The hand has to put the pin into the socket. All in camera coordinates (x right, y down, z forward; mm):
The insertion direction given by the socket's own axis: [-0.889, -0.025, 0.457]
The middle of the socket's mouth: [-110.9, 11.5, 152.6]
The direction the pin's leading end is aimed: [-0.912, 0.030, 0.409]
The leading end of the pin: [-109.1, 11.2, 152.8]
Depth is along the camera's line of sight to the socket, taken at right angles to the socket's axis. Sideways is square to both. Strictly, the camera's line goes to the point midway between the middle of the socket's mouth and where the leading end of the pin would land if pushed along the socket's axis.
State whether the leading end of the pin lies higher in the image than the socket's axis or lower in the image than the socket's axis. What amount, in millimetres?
0.4 mm higher
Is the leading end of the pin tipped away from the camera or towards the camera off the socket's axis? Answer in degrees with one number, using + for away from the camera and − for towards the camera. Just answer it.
-2
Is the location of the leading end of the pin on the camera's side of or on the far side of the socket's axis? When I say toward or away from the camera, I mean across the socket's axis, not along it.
Far side
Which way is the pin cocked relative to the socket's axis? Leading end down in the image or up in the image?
Down
